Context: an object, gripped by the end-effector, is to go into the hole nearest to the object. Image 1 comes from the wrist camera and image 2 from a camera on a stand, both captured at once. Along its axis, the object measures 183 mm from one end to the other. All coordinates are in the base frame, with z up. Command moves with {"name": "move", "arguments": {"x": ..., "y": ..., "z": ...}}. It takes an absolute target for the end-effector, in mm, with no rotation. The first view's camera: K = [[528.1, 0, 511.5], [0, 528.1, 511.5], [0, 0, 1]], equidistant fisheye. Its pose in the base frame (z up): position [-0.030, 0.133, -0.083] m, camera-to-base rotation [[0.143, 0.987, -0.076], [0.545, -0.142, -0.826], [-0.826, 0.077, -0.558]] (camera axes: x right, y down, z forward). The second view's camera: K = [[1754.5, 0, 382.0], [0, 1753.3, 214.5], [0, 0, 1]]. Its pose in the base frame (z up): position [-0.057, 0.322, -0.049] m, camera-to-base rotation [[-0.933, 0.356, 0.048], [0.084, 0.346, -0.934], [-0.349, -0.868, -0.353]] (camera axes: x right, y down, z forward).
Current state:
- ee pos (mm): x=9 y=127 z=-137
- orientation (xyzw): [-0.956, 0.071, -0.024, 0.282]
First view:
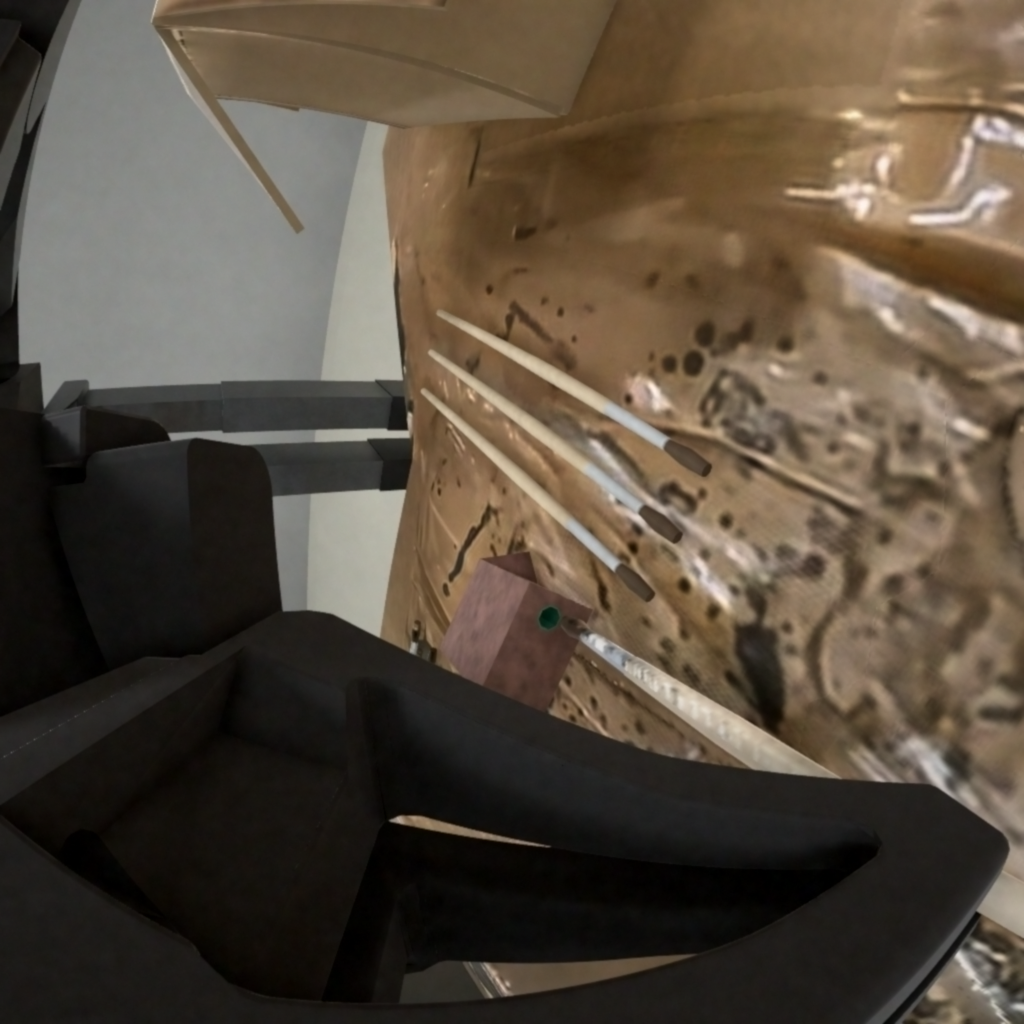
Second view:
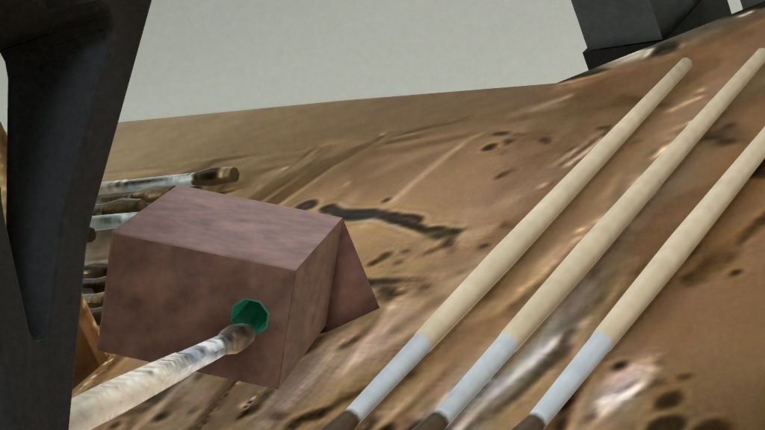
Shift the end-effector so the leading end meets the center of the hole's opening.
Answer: {"name": "move", "arguments": {"x": 8, "y": 117, "z": -138}}
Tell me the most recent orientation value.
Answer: [-0.956, 0.071, -0.024, 0.282]
